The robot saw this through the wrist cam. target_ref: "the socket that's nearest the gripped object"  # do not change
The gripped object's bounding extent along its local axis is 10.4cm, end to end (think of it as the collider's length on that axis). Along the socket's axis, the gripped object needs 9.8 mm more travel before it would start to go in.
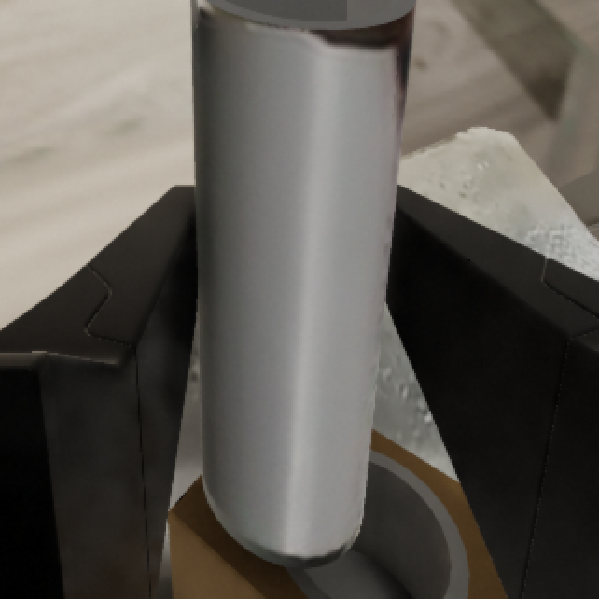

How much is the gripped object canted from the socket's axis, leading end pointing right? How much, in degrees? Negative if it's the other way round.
-1
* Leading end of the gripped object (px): [279, 485]
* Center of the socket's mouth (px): [361, 529]
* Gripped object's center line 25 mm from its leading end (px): [282, 390]
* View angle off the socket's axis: 34°
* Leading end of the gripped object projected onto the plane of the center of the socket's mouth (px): [278, 520]
